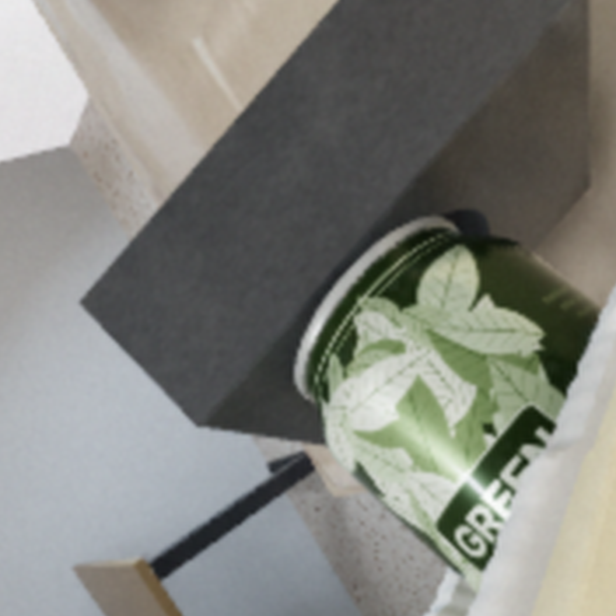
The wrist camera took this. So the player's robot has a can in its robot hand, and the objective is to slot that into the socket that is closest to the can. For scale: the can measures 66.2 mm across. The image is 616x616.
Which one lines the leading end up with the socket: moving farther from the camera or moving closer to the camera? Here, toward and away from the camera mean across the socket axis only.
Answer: farther
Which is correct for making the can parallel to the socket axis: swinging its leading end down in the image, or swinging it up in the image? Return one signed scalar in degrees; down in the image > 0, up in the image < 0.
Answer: -1
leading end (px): [378, 310]
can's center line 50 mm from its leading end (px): [535, 444]
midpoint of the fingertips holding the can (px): [573, 404]
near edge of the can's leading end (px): [339, 277]
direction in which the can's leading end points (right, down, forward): [-0.74, -0.64, 0.23]
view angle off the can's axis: 68°
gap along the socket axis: 3 mm
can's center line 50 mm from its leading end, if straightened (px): [532, 447]
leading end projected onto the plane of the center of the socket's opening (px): [370, 303]
